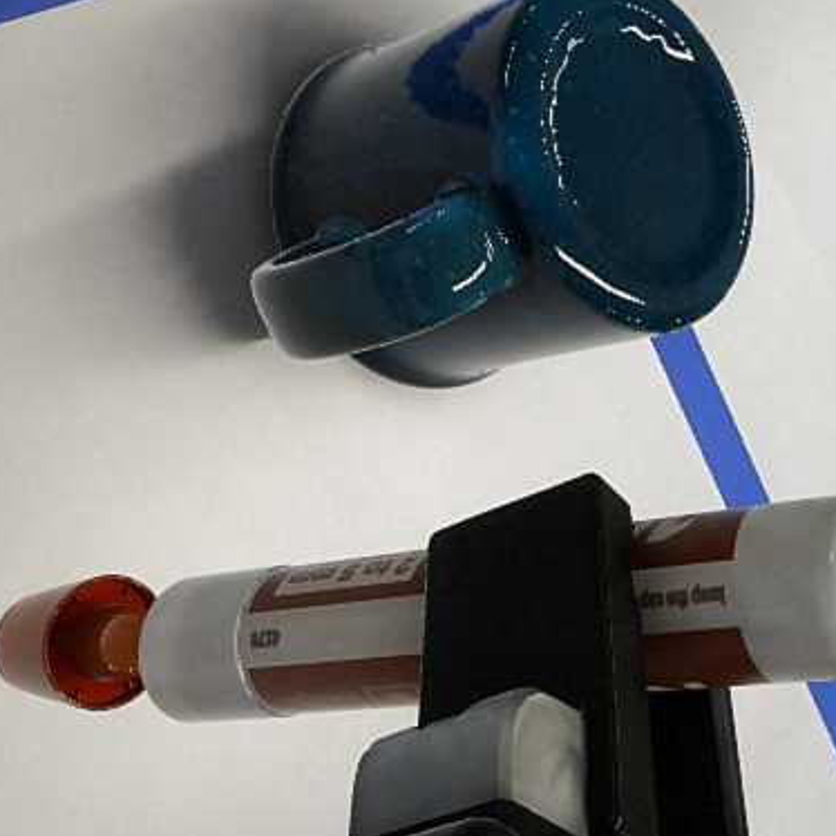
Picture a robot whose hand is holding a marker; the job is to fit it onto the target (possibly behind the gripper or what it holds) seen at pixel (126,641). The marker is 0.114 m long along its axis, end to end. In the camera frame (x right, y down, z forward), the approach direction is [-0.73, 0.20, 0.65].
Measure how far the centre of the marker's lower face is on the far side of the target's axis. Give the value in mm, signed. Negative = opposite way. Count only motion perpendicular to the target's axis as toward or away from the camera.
-3.0
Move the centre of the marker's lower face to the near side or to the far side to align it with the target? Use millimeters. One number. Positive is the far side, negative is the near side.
3.0
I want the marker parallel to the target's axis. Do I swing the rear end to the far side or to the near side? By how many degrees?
13.0° to the near side
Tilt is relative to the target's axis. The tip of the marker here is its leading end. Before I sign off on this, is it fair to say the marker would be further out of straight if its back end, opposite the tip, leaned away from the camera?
Yes
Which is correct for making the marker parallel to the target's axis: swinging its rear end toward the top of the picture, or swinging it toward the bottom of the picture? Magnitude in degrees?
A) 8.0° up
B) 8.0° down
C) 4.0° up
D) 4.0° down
D
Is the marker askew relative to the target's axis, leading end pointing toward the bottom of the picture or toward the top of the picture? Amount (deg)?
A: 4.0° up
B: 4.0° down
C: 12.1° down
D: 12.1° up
B
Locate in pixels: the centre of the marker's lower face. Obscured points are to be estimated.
(193, 648)
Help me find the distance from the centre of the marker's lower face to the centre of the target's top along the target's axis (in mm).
23.7
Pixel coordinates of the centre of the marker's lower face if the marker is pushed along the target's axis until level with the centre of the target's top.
(105, 648)
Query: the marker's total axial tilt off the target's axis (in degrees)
13.6
